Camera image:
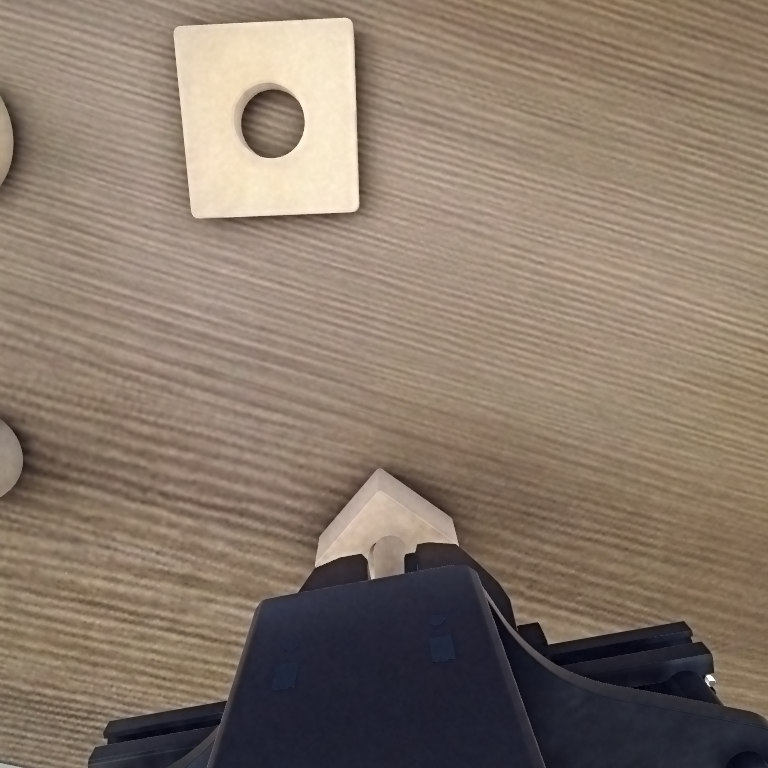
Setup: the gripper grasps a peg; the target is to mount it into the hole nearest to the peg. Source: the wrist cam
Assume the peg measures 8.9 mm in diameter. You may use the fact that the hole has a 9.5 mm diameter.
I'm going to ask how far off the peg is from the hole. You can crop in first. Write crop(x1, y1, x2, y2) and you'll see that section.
crop(310, 430, 470, 590)
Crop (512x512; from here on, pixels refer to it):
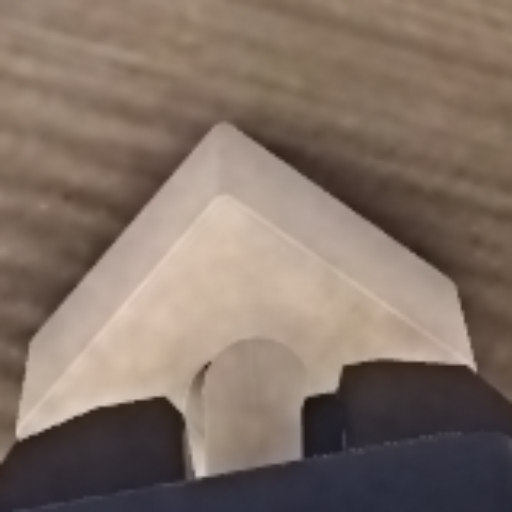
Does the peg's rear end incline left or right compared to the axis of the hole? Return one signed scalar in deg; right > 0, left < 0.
1
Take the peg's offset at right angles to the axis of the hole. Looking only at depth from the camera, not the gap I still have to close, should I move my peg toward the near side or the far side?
Toward the far side.
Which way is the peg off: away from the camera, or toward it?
toward
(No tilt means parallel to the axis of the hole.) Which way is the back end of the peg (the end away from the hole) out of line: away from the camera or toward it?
Toward it
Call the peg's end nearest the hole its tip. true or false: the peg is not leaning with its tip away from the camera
false
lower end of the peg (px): (256, 383)
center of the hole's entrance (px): (240, 405)
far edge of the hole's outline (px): (242, 455)
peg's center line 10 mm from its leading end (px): (261, 440)
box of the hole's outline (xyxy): [185, 355, 295, 455]
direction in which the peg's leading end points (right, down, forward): [-0.03, -0.20, 0.98]
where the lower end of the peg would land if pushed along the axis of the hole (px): (253, 332)
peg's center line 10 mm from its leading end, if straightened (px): (259, 446)
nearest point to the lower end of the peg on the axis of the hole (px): (242, 460)
